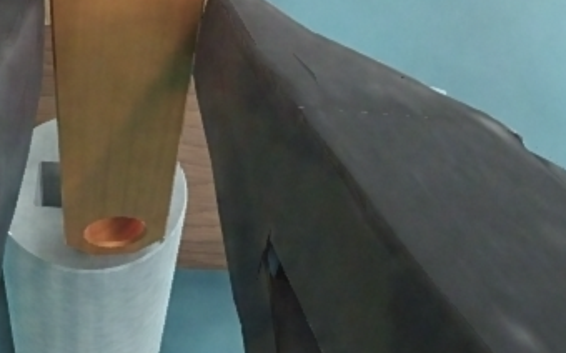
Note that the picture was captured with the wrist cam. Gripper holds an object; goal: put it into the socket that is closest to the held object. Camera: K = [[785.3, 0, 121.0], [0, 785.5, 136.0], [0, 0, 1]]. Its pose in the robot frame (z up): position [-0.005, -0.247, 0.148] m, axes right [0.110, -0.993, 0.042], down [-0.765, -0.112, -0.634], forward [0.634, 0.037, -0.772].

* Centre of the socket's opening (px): (90, 185)
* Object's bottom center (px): (112, 236)
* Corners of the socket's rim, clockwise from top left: (38, 161), (144, 166), (144, 211), (33, 206)
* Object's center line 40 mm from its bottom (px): (121, 56)
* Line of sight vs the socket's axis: 36°
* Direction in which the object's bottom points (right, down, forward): [-0.03, 0.57, 0.82]

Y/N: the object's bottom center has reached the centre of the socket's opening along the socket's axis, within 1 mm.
Yes
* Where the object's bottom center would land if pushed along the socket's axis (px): (112, 238)
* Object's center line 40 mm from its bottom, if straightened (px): (125, 33)
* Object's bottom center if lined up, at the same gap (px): (90, 184)

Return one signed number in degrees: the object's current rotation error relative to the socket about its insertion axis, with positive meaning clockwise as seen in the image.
-7

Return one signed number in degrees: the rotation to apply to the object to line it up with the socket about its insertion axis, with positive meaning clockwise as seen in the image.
7

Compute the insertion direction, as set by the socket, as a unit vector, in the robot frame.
[0.00, 0.00, -1.00]

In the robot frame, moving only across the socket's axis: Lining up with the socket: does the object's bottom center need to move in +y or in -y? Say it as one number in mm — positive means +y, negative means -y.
+4

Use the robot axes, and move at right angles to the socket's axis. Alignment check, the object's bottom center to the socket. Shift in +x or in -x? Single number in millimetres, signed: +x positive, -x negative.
+9

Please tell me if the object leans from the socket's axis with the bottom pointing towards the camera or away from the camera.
Away

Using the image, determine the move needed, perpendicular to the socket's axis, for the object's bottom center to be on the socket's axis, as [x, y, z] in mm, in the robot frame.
[8.8, 4.5, 0.0]

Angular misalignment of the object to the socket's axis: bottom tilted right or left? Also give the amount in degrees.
Right, 1°

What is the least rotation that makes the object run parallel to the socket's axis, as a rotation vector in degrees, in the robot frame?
[0, 5, 0]

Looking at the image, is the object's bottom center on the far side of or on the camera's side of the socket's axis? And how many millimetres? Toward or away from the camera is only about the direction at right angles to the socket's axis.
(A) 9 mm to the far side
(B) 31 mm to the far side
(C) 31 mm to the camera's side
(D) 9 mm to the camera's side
D

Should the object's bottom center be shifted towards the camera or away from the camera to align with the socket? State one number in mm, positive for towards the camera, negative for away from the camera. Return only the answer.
-9
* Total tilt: 5°
